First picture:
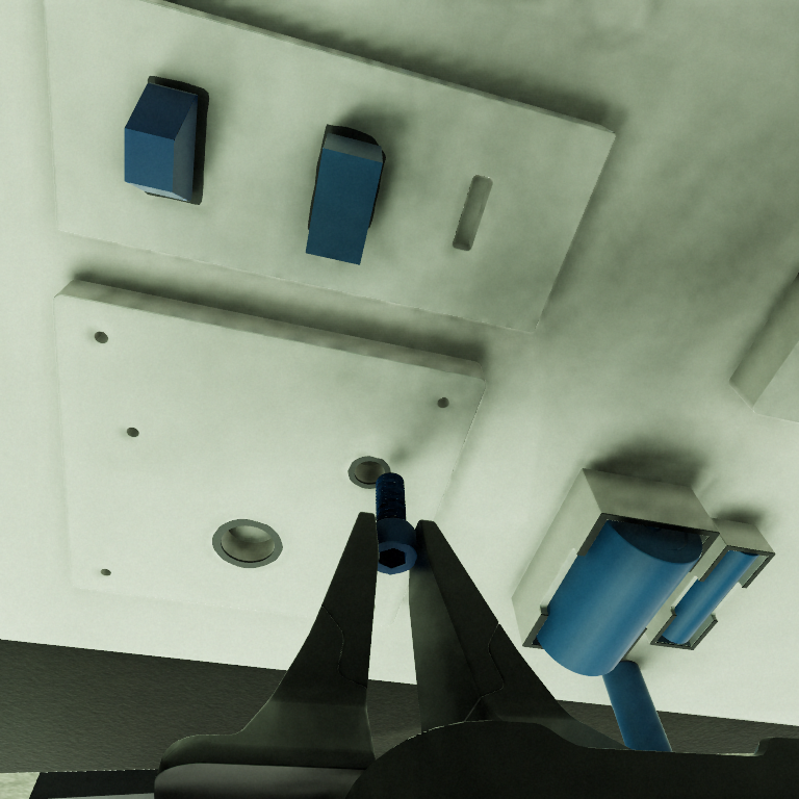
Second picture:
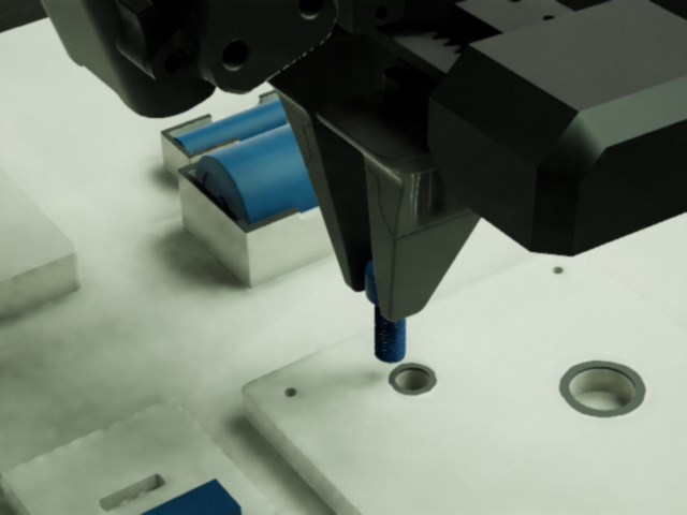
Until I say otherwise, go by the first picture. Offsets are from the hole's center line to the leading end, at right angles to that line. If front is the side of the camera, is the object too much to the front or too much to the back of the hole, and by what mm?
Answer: Too much to the front, 2 mm.
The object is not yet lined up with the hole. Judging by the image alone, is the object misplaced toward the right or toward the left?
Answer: Toward the right
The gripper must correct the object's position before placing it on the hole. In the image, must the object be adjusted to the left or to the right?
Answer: To the left
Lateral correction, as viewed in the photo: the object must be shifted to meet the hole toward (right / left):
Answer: Left
